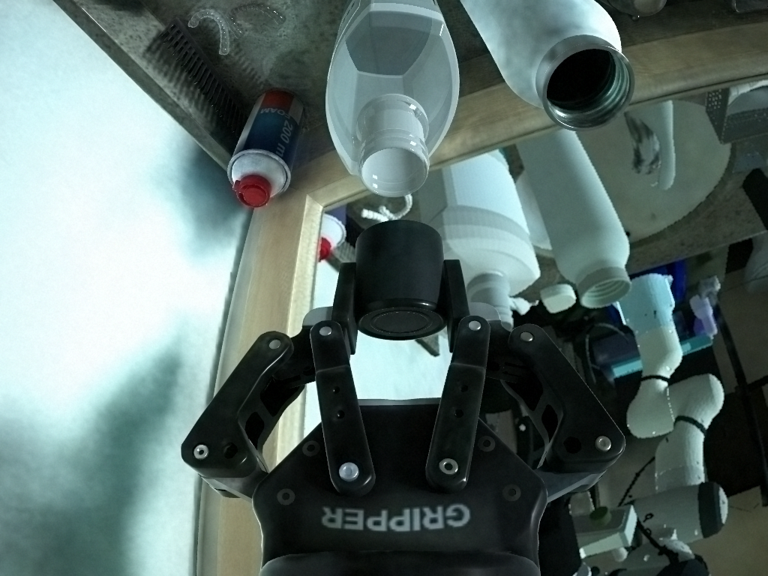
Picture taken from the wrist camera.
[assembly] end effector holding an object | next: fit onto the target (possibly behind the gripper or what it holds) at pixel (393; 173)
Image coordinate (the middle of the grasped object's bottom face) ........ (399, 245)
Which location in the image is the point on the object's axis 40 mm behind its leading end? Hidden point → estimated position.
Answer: (401, 323)

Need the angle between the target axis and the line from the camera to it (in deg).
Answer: 41°

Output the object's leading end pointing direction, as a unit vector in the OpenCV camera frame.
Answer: [0.00, -0.88, 0.47]

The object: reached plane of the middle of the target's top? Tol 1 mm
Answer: No

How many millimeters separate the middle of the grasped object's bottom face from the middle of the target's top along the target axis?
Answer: 32.7 mm

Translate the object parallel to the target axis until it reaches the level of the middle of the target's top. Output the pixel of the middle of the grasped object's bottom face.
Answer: (397, 197)

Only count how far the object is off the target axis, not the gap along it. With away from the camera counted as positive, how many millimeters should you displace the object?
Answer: -16.8 mm

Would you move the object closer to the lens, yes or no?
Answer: Yes

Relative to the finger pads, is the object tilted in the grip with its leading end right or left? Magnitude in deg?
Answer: 0°

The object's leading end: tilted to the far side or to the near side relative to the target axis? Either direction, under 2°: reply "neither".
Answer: Near side
